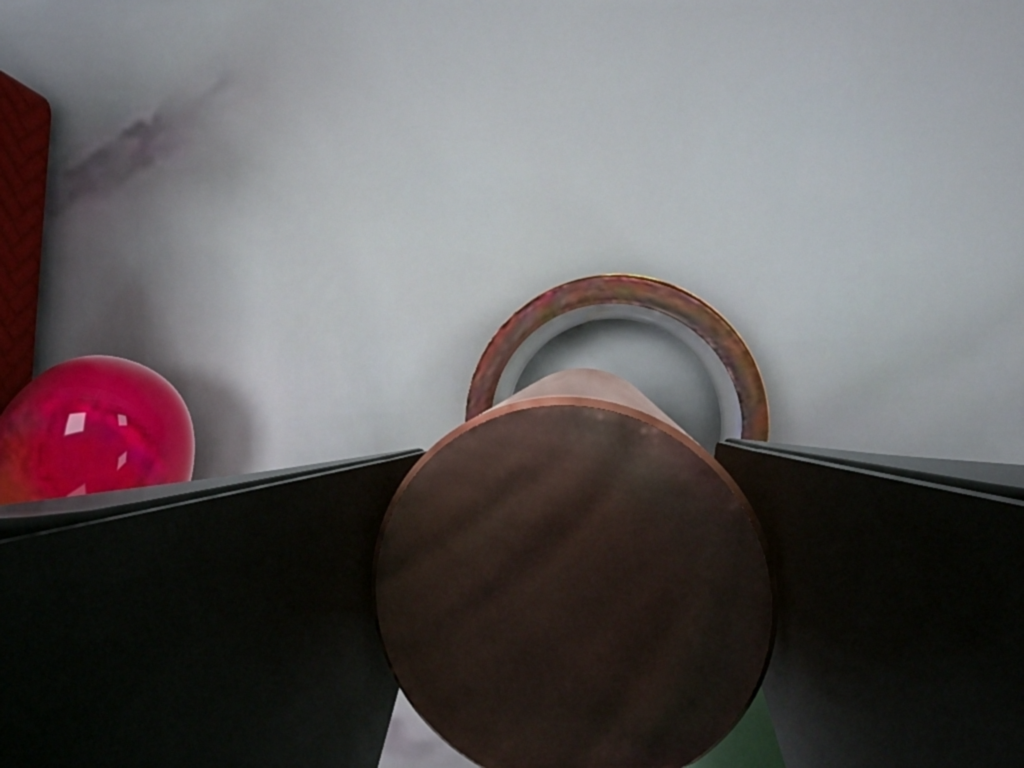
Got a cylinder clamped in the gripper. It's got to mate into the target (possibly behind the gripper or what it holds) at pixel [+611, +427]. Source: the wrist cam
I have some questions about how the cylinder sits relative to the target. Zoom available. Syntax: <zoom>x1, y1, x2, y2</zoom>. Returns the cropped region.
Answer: <zoom>400, 150, 990, 740</zoom>
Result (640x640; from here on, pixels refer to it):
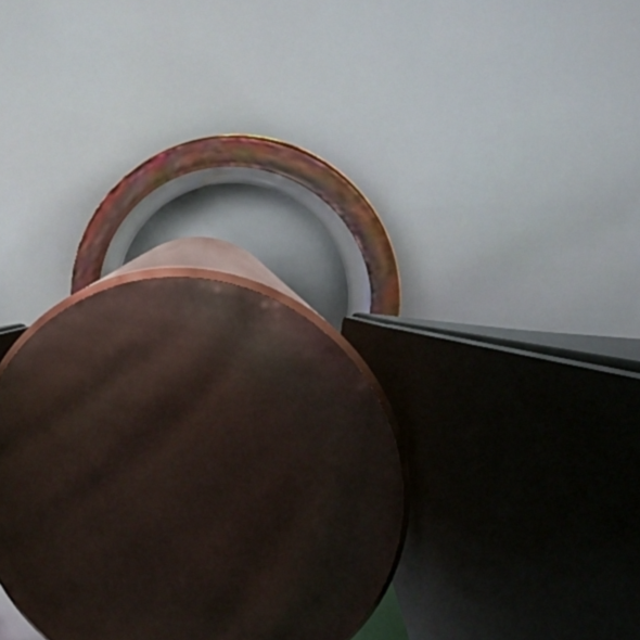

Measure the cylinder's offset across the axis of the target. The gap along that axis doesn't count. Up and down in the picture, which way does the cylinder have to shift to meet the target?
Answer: Up

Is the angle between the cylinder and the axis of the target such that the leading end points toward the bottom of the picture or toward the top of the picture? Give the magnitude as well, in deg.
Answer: up, 4 deg

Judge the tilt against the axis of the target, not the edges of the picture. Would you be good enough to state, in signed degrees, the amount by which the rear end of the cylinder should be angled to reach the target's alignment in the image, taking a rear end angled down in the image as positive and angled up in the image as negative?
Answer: -4°

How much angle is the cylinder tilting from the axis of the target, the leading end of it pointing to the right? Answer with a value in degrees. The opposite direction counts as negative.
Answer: -1
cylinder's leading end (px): [197, 323]
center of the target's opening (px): [229, 301]
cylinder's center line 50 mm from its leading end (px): [190, 368]
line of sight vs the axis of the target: 3 deg
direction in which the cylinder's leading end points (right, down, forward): [0.14, -0.05, 0.99]
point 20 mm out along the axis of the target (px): [230, 305]

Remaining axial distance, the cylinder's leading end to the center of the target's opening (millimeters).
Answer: Hard to tell from nearly end-on: about 13 to 33 mm. A side view would settle it.
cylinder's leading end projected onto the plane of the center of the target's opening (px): [201, 315]
